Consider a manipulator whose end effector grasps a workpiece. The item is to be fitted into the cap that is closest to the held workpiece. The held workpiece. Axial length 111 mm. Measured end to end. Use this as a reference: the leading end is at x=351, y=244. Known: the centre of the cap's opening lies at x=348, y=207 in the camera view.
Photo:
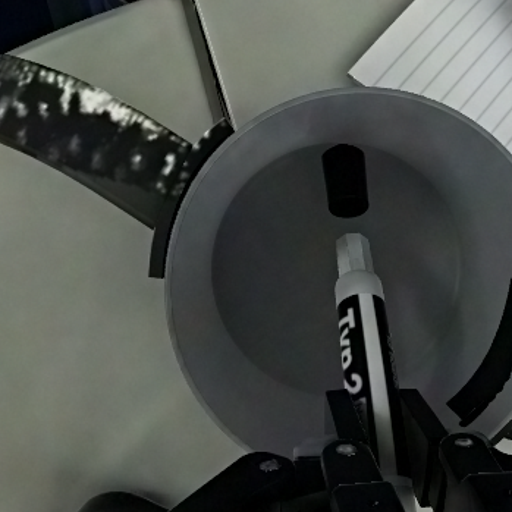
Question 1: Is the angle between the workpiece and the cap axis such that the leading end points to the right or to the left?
left
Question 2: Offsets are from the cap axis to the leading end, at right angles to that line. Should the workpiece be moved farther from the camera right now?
No
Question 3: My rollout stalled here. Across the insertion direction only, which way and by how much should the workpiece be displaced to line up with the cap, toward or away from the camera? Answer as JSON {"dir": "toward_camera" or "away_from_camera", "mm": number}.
{"dir": "toward_camera", "mm": 4}
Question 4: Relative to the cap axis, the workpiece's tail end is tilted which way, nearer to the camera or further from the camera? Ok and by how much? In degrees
13° nearer
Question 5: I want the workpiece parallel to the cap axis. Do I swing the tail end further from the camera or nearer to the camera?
further
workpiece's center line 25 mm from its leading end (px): x=359, y=296
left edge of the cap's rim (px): x=331, y=209
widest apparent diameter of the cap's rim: 34 px
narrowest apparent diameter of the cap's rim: 19 px
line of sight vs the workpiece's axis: 47°
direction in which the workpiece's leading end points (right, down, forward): [-0.03, -0.88, 0.46]
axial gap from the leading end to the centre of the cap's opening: 15 mm
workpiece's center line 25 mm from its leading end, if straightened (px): x=357, y=303
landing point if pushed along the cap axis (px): x=348, y=212
